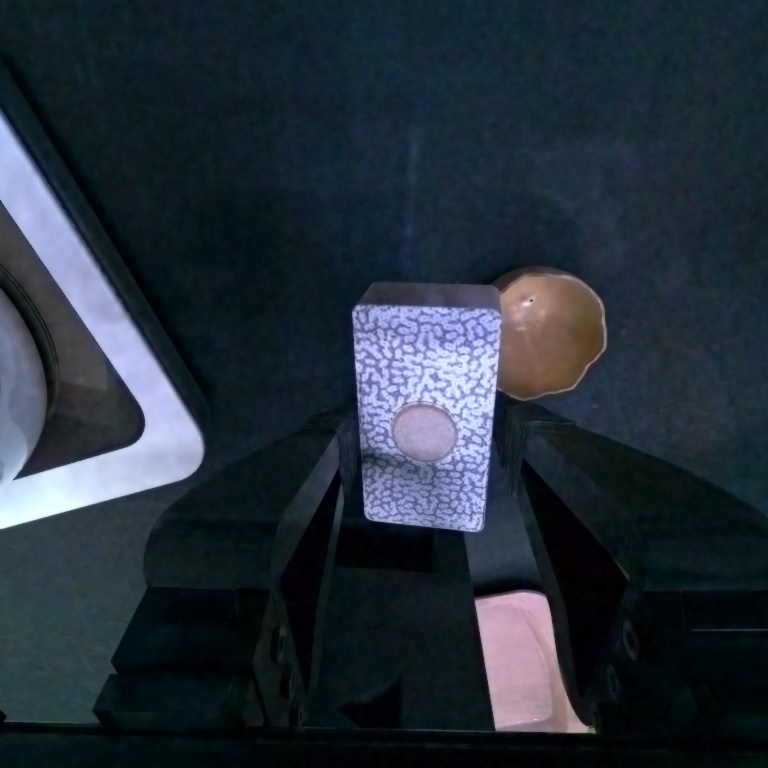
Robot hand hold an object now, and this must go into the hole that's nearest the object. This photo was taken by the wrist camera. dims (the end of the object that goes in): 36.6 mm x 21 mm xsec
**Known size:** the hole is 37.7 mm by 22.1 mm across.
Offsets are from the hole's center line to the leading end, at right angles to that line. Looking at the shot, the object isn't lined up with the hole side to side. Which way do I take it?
Left
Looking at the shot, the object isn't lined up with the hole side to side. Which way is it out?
Right
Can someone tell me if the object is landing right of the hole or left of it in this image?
It's landing right of it.
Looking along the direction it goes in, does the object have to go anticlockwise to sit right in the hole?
Yes
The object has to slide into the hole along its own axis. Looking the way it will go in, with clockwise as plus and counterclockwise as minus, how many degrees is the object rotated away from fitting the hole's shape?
+8.9°
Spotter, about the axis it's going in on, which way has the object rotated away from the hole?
Clockwise
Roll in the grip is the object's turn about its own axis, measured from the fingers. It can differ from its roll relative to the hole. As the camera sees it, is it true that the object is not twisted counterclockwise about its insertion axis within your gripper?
Yes
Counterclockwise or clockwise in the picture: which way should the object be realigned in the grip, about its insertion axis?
counterclockwise
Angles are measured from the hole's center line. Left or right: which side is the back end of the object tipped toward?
Left
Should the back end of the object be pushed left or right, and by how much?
Right, 5.5°
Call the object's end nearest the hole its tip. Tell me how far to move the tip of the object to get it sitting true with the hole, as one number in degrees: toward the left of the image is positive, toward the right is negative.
5.5°
